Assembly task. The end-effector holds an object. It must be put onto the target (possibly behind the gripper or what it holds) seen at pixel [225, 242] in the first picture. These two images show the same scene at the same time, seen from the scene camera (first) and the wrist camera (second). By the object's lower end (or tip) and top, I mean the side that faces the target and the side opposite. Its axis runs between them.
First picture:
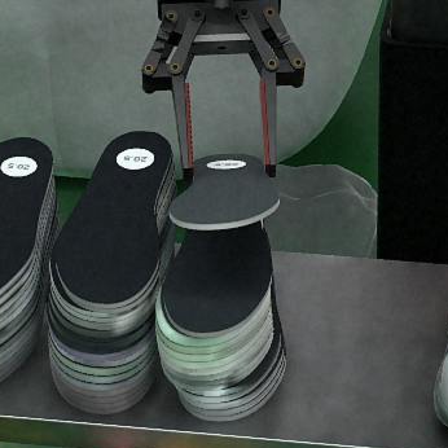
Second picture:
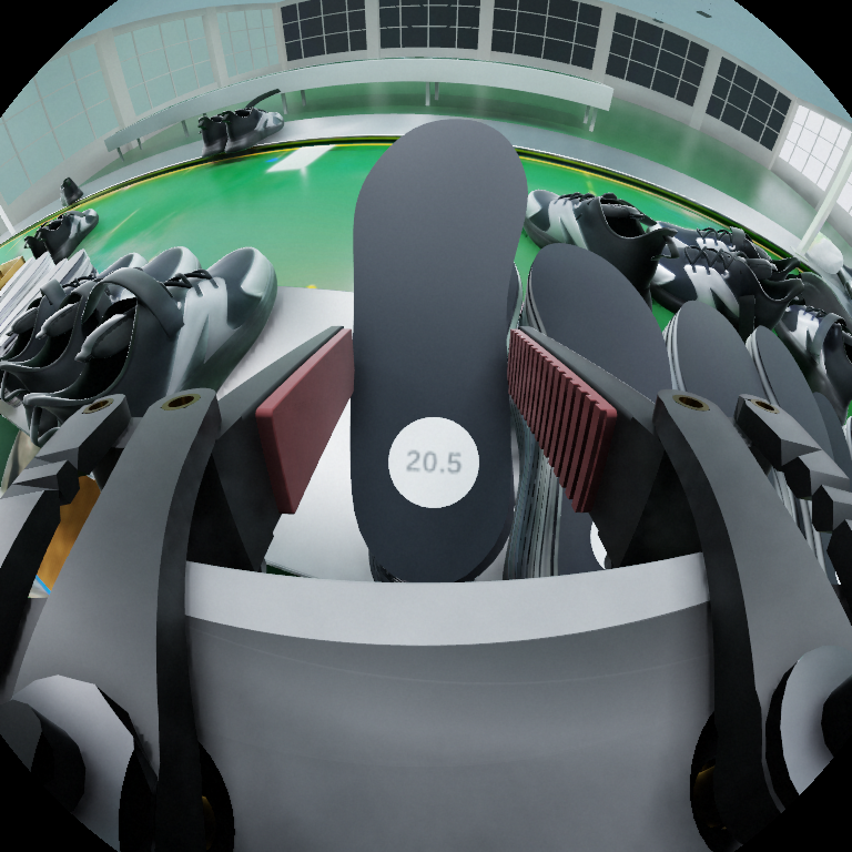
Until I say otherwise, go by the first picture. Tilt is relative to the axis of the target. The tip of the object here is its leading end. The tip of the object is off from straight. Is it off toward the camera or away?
toward
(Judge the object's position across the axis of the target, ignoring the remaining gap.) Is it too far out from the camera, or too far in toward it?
Too far out from the camera, 5.3 mm.
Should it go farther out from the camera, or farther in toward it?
Farther in toward the camera, 5.3 mm.
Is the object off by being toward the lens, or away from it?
Away from the lens, 5.3 mm.
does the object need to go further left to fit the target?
yes
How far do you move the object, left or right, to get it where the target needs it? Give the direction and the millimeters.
5.9 mm left
